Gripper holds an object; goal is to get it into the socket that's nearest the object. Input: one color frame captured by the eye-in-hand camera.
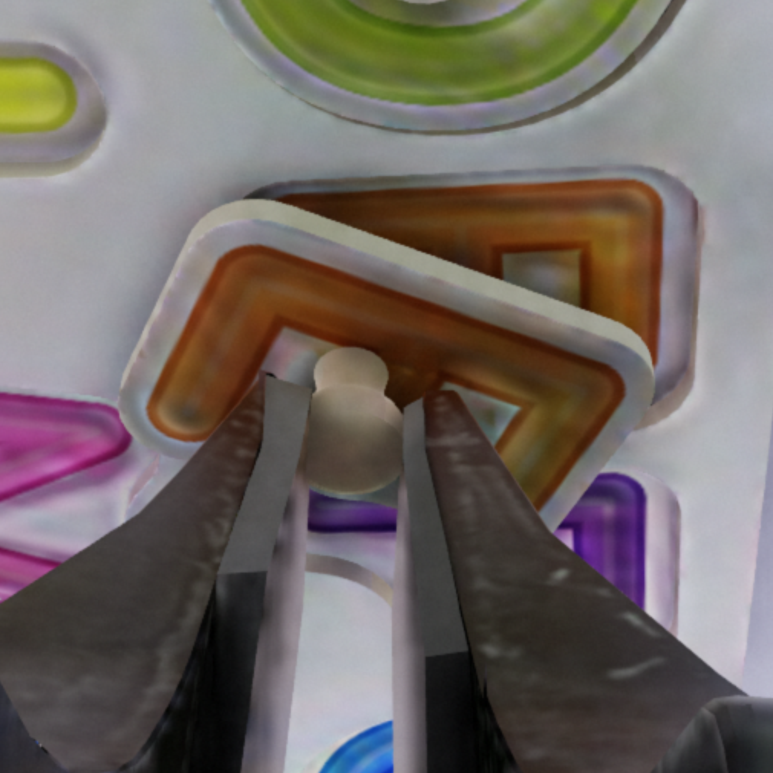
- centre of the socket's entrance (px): [462, 311]
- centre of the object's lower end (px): [382, 378]
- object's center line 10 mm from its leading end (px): [380, 456]
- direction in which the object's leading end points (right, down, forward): [0.05, -0.62, 0.79]
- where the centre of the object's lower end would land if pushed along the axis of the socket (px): [383, 311]
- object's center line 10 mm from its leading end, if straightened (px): [381, 448]
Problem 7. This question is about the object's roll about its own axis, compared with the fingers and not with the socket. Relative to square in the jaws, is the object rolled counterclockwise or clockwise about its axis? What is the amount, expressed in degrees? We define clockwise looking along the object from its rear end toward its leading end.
20 degrees clockwise
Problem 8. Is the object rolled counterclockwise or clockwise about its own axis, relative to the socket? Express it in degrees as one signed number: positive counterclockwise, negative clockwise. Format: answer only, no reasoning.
-28
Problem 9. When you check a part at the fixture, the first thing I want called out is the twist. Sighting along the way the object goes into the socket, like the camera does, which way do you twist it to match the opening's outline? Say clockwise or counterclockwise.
counterclockwise
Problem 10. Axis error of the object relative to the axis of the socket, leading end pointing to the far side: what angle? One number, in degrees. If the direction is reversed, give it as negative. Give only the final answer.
-6
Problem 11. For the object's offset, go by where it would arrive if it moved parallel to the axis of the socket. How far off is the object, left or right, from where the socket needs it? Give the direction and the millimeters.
8 mm left
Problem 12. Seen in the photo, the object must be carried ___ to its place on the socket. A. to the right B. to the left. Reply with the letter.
A
